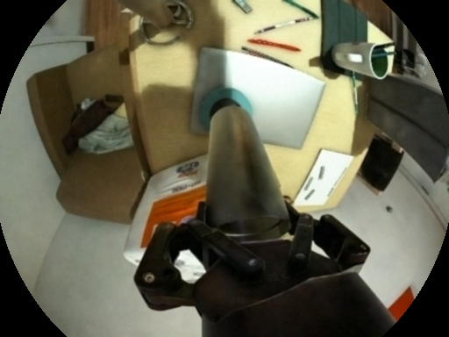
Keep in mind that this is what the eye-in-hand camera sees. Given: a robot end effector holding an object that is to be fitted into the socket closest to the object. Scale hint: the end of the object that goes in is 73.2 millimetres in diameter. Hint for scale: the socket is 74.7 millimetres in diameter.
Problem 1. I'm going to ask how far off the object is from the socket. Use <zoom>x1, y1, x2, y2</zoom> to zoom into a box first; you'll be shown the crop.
<zoom>120, 70, 370, 320</zoom>
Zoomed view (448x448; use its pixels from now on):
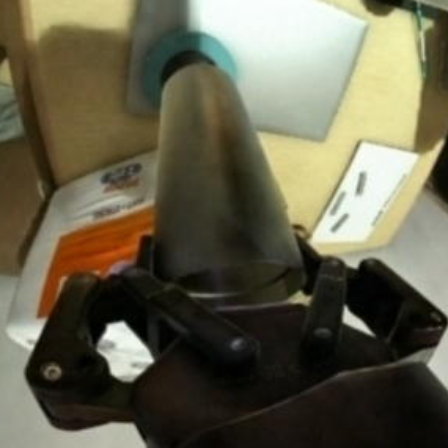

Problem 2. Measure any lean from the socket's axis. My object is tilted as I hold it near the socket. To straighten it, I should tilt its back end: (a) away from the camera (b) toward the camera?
b

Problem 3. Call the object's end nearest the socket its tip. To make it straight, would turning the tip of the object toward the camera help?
No

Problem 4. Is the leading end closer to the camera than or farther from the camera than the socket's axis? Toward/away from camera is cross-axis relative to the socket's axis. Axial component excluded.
closer

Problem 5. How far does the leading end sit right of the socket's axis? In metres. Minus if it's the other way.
+0.0050

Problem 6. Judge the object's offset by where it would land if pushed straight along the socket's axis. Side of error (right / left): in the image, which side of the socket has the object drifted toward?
Right

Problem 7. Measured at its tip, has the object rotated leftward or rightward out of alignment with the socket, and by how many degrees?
Rightward, 3°

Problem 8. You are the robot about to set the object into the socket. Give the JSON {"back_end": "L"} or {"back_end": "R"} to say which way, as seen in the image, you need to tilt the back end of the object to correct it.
{"back_end": "R"}

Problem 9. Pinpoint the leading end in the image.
(200, 97)

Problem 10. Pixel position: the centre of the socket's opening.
(191, 79)

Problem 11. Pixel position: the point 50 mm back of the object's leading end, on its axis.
(205, 128)

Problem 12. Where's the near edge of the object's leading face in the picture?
(191, 64)

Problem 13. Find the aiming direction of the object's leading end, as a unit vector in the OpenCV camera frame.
[-0.05, -0.72, 0.69]

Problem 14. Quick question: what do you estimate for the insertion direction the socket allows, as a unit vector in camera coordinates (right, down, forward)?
[-0.06, -0.60, 0.80]

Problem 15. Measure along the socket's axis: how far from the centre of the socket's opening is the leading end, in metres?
Unclear from this far: about 0.0940 to 0.1340 m. A closer look would settle it.

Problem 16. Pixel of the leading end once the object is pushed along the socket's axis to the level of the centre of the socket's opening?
(191, 67)
